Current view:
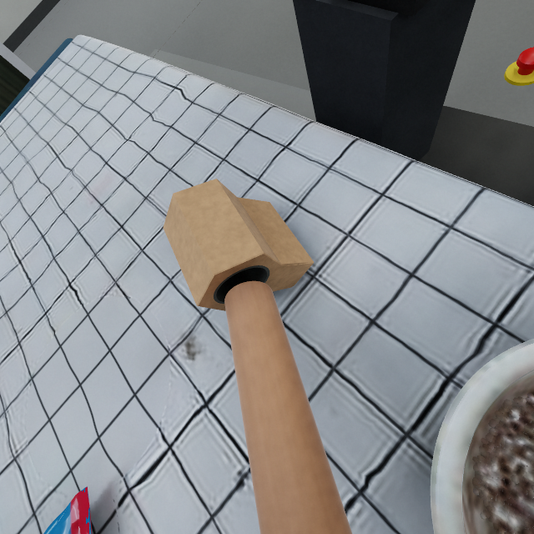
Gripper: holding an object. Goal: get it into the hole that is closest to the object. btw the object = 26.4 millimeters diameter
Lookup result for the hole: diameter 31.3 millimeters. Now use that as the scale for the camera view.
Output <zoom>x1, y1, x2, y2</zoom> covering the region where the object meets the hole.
<zoom>160, 200, 430, 470</zoom>
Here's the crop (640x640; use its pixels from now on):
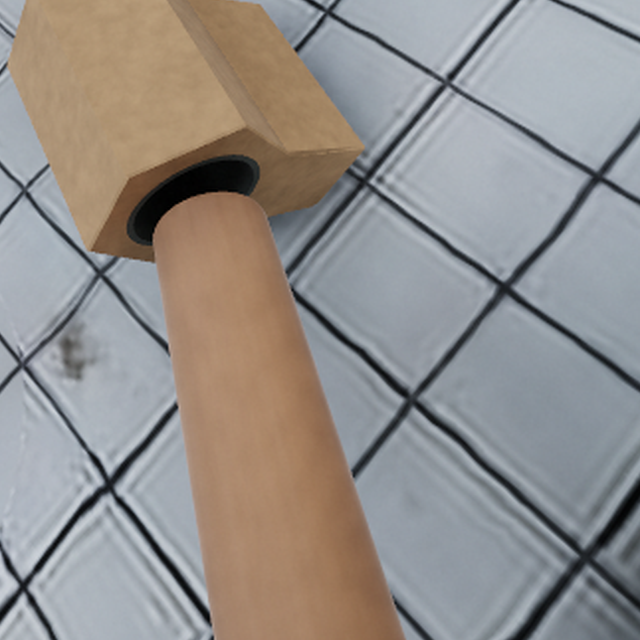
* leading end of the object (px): (210, 230)
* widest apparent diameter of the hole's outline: 134 px
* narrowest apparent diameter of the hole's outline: 57 px
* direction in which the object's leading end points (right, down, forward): [-0.23, -0.68, 0.69]
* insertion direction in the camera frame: [-0.47, -0.76, 0.45]
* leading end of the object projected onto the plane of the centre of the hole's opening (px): (193, 199)
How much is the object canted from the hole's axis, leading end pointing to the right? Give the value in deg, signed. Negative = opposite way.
12
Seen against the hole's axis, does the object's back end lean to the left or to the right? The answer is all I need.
left
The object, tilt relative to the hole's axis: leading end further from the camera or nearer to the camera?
further
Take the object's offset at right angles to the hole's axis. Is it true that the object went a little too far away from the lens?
No
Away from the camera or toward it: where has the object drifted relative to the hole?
Toward it
